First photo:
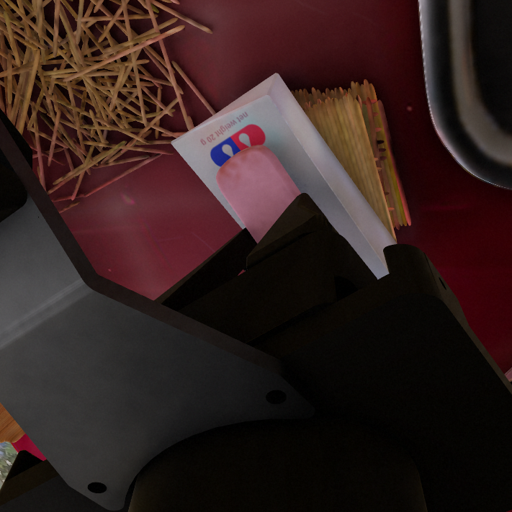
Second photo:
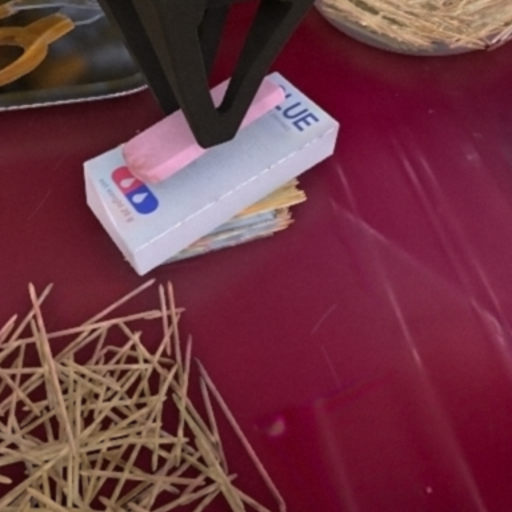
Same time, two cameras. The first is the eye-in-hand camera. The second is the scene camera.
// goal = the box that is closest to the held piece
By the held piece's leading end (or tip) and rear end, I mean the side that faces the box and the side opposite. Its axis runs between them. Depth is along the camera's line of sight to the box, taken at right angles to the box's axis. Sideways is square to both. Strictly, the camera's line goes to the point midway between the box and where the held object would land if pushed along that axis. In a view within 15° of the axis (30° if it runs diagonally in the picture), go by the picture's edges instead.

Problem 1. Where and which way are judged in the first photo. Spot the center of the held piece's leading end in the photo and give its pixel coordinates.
(287, 225)

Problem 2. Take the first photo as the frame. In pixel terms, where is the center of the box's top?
(293, 217)

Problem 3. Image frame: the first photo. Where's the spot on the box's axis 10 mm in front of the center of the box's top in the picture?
(285, 231)

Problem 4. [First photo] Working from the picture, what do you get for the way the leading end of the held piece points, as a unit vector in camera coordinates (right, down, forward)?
[0.13, -0.25, 0.96]

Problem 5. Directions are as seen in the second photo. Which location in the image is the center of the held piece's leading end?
(204, 130)

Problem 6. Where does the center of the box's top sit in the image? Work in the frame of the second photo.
(210, 146)

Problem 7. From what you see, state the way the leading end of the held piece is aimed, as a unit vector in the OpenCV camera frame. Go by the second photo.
[0.20, 0.71, 0.68]

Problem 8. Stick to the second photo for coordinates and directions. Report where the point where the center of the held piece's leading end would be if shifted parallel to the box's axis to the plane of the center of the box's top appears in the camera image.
(204, 145)

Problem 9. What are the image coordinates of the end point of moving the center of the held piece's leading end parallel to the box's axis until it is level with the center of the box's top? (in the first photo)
(294, 213)

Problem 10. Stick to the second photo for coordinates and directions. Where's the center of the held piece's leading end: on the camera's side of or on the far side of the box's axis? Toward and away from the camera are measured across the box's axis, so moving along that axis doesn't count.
far side

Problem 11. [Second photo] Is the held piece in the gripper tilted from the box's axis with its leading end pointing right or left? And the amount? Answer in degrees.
right, 12.6°

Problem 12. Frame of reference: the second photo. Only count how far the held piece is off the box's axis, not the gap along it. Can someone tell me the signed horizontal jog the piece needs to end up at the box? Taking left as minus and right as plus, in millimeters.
+2.2 mm

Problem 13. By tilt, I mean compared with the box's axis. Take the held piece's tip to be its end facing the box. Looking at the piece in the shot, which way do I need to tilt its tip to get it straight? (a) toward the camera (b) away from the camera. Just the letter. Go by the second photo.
b

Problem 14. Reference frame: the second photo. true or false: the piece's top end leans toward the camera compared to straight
false
